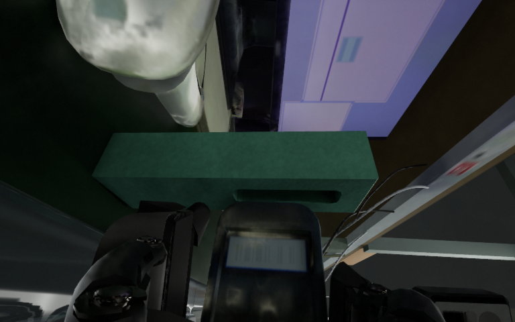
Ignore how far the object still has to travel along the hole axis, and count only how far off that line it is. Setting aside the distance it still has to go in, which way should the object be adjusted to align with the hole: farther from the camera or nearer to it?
Nearer
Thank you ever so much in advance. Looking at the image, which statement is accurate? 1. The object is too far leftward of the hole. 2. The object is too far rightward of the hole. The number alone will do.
1
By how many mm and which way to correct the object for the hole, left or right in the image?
9 mm right
